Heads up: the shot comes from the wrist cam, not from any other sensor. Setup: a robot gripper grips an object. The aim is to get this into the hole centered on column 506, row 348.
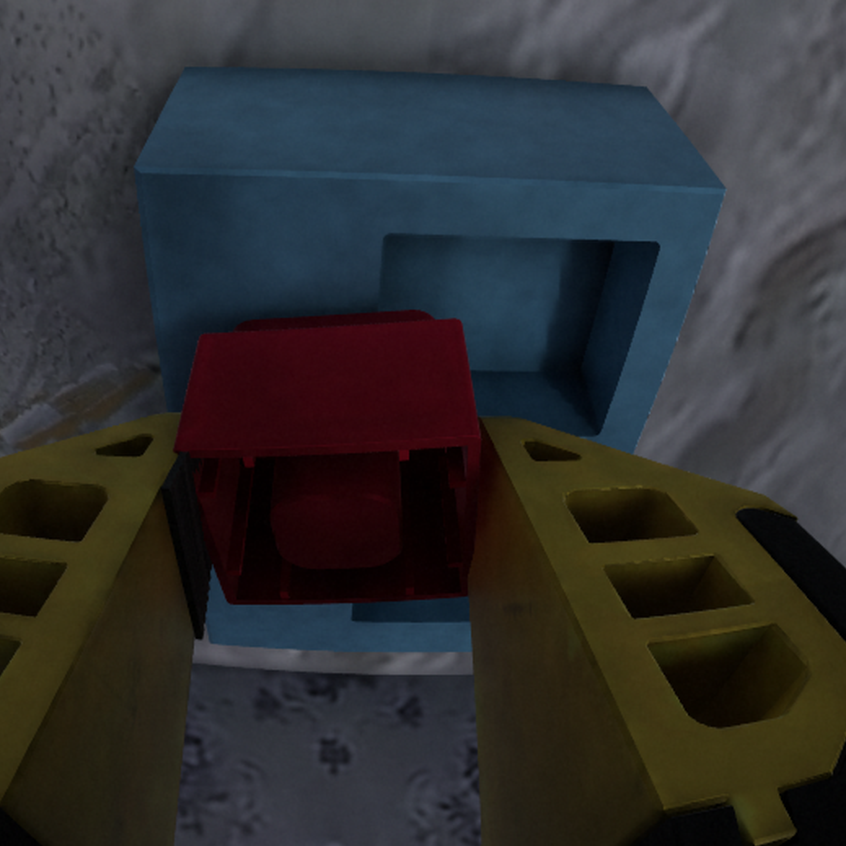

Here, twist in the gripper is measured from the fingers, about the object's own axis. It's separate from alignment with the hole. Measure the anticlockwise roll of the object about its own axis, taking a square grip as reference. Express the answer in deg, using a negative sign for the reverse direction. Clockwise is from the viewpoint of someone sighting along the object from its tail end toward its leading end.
6
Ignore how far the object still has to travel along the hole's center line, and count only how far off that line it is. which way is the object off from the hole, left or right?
left
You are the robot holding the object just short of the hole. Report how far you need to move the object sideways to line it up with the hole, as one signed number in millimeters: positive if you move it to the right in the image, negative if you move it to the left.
+22.8 mm
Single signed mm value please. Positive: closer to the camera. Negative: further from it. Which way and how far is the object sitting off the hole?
-3.0
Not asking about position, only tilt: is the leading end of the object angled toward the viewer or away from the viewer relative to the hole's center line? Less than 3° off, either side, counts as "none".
none
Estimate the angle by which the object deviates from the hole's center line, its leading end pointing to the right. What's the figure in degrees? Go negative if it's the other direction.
0
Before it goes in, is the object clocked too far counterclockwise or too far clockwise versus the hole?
counterclockwise
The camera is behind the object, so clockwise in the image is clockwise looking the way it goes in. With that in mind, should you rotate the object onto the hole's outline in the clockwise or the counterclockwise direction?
Rotate it in the clockwise direction.
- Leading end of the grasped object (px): [340, 388]
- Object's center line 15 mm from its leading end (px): [339, 473]
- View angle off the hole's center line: 43°
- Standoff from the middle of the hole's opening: 0.0015 m
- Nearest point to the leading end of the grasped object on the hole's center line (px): [508, 355]
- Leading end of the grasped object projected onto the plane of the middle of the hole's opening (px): [341, 381]
